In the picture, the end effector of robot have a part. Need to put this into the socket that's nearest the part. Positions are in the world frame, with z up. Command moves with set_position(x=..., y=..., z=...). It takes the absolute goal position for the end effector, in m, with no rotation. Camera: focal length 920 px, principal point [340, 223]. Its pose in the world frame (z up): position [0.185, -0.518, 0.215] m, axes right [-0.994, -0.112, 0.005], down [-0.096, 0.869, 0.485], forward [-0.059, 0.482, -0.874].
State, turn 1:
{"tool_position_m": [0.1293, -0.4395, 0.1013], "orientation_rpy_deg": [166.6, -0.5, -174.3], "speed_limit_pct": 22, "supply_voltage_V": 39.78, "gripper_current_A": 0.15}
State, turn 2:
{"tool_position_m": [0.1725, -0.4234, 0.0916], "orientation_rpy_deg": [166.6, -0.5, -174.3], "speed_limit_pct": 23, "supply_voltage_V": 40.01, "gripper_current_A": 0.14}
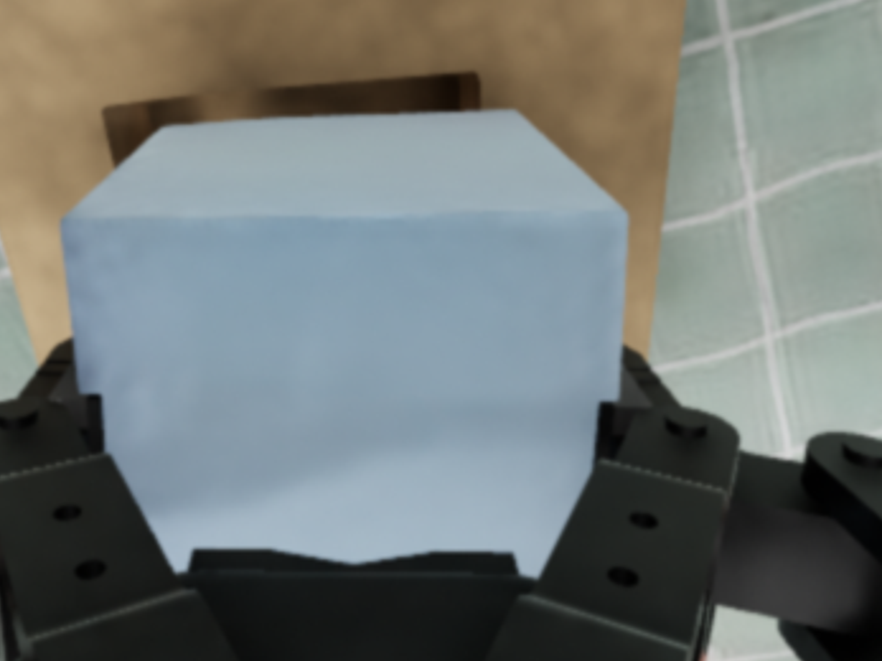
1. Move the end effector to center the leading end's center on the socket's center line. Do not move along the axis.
set_position(x=0.1800, y=-0.4229, z=0.0916)

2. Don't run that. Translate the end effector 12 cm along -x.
set_position(x=0.0525, y=-0.4234, z=0.0916)

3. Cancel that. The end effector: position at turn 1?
[0.1293, -0.4395, 0.1013]
